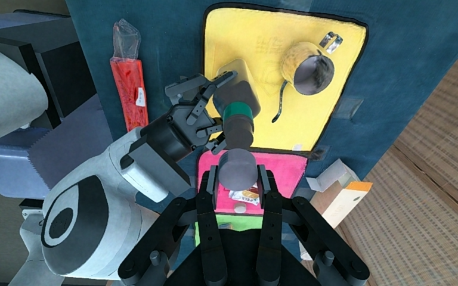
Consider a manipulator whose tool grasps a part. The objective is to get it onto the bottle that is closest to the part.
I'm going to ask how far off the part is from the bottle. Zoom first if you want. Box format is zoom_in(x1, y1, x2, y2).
zoom_in(180, 130, 280, 230)
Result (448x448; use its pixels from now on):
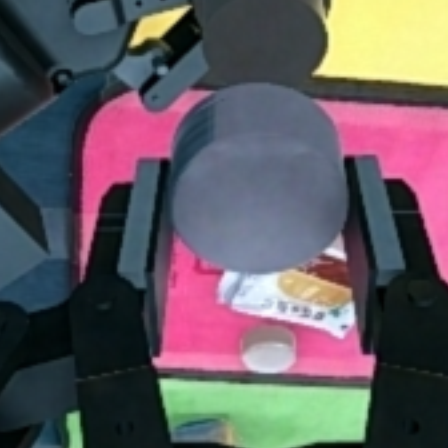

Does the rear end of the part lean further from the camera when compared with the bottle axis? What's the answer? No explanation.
no

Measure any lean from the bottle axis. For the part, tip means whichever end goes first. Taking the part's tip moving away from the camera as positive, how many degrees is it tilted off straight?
7.3°

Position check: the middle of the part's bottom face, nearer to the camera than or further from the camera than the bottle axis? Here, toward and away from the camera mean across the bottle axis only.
further
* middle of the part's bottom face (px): (255, 153)
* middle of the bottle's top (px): (264, 45)
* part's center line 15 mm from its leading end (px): (257, 195)
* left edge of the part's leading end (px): (171, 158)
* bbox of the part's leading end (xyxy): [171, 81, 341, 218]
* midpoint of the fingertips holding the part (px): (257, 205)
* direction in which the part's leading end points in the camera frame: [0.01, -0.51, 0.86]
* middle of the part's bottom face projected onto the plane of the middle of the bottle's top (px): (251, 77)
